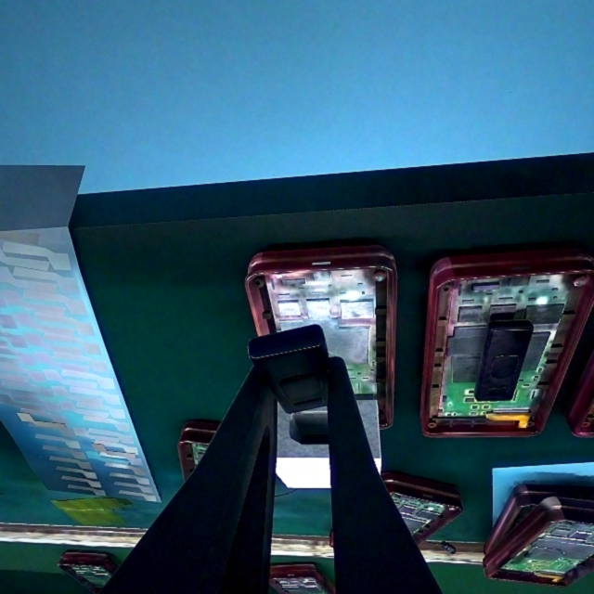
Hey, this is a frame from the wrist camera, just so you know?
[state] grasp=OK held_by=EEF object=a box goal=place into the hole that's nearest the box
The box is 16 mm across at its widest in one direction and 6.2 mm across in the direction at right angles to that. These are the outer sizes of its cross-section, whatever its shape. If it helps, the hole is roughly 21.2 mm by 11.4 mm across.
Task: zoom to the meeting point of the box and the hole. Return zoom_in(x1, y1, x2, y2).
zoom_in(230, 250, 450, 470)
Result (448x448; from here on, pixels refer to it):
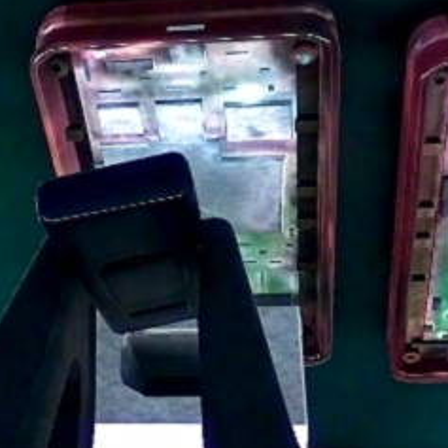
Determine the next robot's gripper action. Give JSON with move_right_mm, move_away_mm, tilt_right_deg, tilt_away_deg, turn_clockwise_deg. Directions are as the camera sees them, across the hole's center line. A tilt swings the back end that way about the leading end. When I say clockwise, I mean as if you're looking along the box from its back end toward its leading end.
{"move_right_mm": 0.4, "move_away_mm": -0.4, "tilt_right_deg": 1, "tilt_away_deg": 5, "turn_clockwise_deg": 11}
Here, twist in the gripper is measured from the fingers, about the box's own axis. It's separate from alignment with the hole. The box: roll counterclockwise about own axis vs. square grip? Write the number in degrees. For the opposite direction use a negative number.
11.0
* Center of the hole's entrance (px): [182, 361]
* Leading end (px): [162, 309]
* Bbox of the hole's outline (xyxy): [119, 327, 246, 396]
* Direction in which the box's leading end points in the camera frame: [0.14, 0.48, 0.86]
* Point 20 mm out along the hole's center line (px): [168, 319]
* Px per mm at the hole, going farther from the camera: 6.0
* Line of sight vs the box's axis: 16.3 degrees
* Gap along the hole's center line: 23.5 mm
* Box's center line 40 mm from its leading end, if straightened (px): [117, 173]
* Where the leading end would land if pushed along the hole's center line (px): [179, 360]
